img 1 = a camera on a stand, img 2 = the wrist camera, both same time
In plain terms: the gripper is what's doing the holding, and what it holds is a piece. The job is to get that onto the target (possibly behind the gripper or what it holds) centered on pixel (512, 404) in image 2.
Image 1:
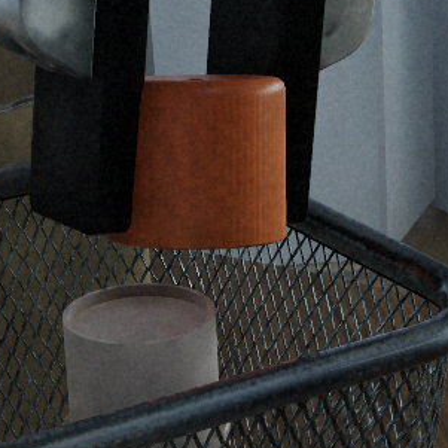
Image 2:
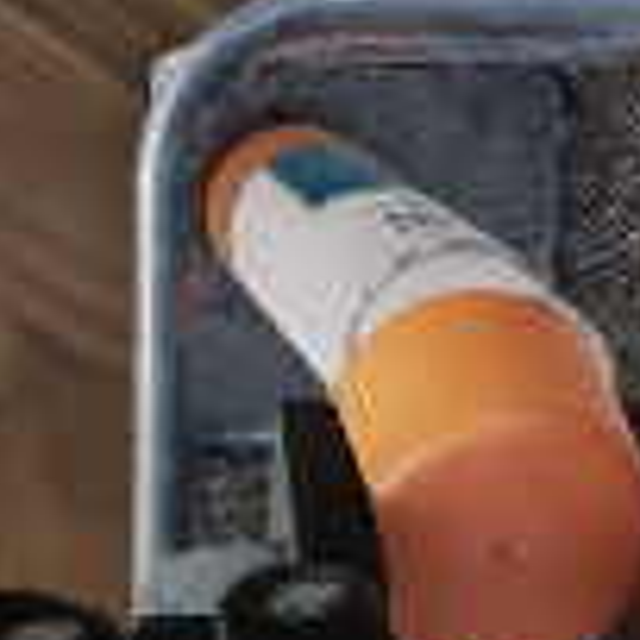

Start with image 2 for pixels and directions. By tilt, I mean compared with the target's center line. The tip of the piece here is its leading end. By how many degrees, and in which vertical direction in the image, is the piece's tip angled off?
11° up
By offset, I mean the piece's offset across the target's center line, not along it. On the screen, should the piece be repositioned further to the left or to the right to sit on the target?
It should be repositioned further to the right.
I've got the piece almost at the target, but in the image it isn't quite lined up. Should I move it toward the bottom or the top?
bottom
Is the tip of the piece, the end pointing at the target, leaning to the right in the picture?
Yes
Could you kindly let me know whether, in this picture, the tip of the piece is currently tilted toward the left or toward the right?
The tip is tilted toward the right.
